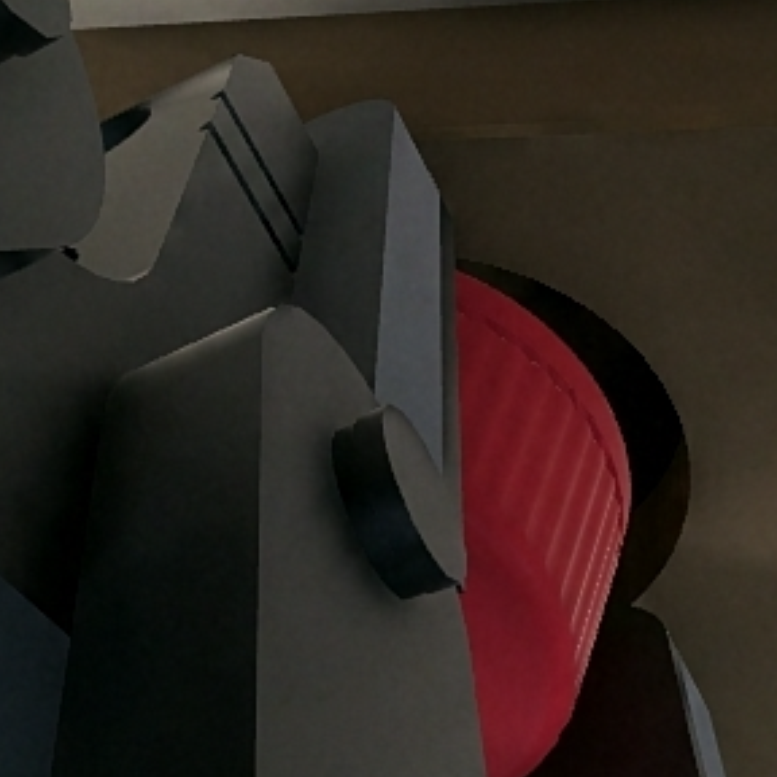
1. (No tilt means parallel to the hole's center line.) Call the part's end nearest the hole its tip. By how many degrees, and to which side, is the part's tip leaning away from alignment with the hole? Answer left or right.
8 degrees, right
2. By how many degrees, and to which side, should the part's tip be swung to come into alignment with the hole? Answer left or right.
8 degrees, left
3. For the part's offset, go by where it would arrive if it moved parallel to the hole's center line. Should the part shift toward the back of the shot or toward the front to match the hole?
Toward the back
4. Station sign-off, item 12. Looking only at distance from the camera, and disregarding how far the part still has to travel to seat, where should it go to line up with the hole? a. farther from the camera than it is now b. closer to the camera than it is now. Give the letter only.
a
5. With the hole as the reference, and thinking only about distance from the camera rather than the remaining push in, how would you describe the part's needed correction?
Further from the camera
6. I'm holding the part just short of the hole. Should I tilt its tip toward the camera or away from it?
Away from the camera.
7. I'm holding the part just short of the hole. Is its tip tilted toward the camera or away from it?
Toward the camera.
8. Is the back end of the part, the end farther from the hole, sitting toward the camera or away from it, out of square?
Away from it
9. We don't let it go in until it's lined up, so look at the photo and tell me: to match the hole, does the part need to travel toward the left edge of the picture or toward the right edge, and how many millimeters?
Toward the right edge, 2.9 mm
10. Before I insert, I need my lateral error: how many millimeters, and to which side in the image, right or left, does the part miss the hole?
2.9 mm, left
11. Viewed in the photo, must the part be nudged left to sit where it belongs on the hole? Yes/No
No
